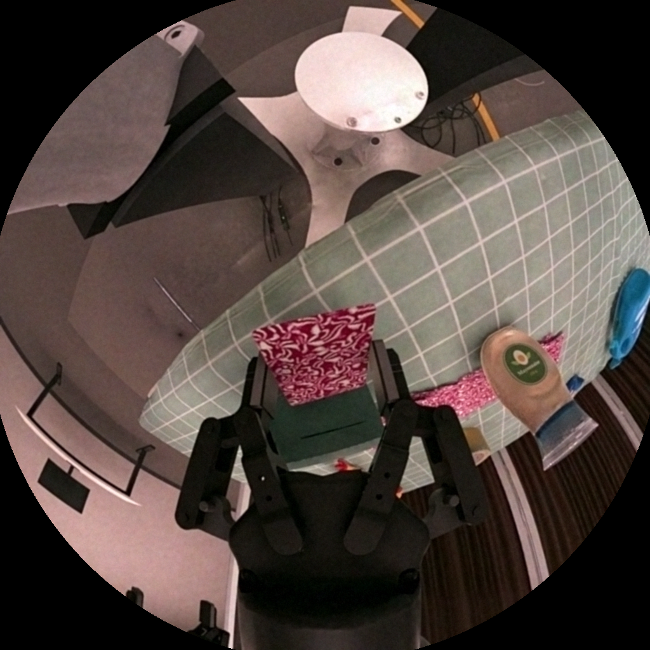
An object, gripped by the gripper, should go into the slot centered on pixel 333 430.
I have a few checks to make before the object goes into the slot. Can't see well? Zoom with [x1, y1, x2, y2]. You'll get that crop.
[230, 270, 430, 470]
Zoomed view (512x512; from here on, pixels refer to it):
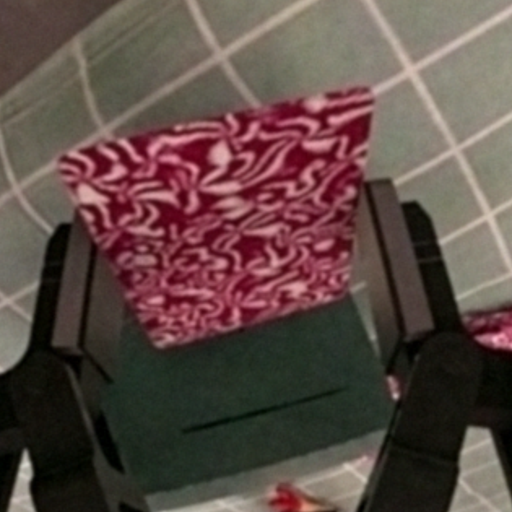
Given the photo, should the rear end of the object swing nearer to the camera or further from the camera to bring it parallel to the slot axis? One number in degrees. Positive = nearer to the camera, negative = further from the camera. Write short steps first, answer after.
If it were straight, the object would be seen about 24° from end-on
It's seen about 23° from end-on
Its rear end leans 24 - 23 = 1° nearer to the camera, so its leading end points further from the camera
Answer: -1
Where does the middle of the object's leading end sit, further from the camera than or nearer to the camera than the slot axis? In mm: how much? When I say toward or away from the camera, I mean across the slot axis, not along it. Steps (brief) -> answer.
Leading end at [252, 323], slot at [266, 410]
Gap along the axis ≈ 34.6 mm
Pushed straight in, it lands at [258, 365]
Its miss has a component of 45.9 px further from the camera
Scale that way ≈ 2.81 px/mm
Offset = 45.9 / 2.81 = 16.3 mm
Answer: 16.3 mm further
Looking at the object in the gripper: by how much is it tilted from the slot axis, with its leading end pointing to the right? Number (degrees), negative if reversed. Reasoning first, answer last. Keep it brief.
Leading end at [252, 323]
50 mm back along its center line: [235, 233]
If it were straight, that would be at [238, 228]
The difference has a component of 4.0 px to the left
At about 4.67 px/mm, that's 4.0 / 4.67 = 0.9 mm
Its rear end leans asin(0.9 / 50) = 1° that way, so its leading end points to the right
Answer: 1
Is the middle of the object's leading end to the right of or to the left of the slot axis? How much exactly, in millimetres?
0.5 mm left
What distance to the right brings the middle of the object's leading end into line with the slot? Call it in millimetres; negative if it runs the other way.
0.5
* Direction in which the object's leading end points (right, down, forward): [0.08, 0.64, 0.76]
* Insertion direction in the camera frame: [0.07, 0.67, 0.74]
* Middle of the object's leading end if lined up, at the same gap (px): [261, 376]
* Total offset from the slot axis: 16.4 mm
